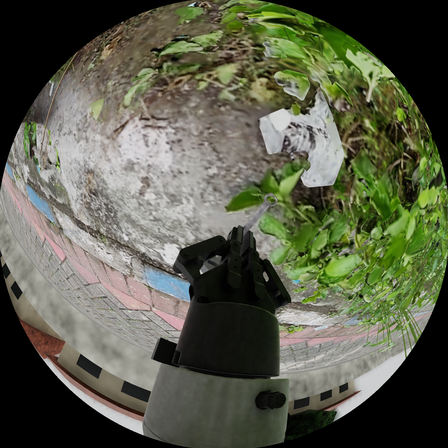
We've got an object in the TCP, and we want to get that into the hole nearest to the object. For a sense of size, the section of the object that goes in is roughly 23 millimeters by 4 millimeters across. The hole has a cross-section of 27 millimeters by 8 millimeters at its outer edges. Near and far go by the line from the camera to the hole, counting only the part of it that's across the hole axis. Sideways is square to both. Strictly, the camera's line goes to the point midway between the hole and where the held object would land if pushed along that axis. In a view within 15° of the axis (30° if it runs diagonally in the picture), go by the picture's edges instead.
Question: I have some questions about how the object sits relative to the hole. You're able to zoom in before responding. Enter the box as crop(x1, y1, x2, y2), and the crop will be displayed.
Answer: crop(160, 210, 260, 310)
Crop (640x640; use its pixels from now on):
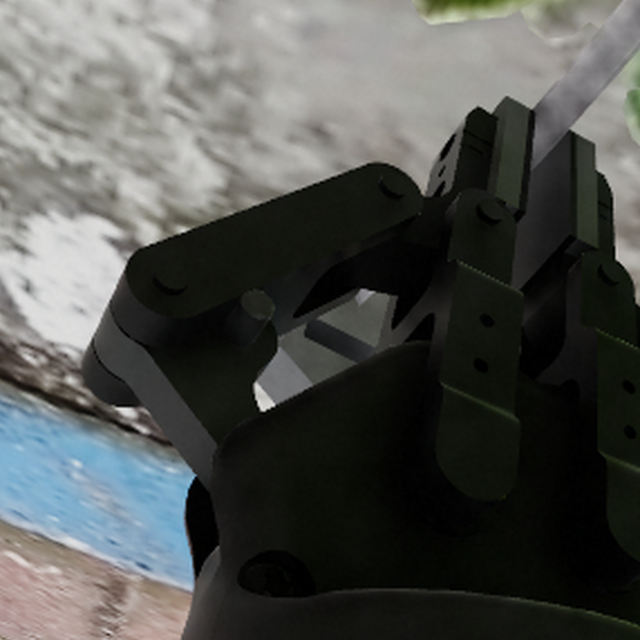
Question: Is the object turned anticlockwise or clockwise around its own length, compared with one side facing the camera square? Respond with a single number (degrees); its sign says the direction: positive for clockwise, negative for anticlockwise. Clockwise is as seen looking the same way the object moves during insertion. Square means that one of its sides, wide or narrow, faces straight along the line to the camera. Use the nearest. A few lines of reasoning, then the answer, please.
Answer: Across its leading end, its midline runs from (356, 298) to (401, 328)
Square to the camera, that would run from (358, 295) to (399, 332)
So it's rolled about 10° anticlockwise
Answer: -10
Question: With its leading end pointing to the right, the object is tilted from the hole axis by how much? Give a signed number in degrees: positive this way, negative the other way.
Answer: 0
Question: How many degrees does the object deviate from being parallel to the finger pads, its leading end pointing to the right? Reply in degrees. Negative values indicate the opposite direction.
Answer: 0
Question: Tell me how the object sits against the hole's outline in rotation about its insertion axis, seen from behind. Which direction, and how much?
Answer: Clockwise, 11 degrees
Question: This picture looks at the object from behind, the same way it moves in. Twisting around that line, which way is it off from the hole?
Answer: Clockwise.
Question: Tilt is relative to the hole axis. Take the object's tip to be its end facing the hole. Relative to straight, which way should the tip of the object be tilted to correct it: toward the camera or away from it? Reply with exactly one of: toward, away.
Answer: toward
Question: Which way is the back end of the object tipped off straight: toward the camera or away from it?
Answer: The back end is tipped toward the camera.
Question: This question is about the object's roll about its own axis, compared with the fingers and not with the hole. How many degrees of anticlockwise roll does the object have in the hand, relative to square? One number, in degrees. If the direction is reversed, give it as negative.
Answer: -10
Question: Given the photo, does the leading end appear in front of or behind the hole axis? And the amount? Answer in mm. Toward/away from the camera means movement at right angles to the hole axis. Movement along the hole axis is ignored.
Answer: behind, 2.2 mm
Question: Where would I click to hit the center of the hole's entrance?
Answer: (349, 346)
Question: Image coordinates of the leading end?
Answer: (378, 313)
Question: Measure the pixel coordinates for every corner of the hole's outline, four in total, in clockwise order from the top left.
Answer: (309, 314), (393, 356), (388, 377), (303, 335)
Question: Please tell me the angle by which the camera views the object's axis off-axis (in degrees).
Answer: 40°
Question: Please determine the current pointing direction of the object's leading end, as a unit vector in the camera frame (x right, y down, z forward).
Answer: [-0.45, 0.64, 0.63]
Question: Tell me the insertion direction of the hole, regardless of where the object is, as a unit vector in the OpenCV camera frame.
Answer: [-0.50, 0.67, 0.55]
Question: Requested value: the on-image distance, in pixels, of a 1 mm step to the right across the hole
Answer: 3.6
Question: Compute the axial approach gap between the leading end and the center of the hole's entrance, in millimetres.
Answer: 15.1 mm
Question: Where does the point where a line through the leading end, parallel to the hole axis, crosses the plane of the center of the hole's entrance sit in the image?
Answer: (353, 342)
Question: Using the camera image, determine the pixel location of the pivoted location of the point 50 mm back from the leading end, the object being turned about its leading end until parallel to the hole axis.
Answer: (479, 201)
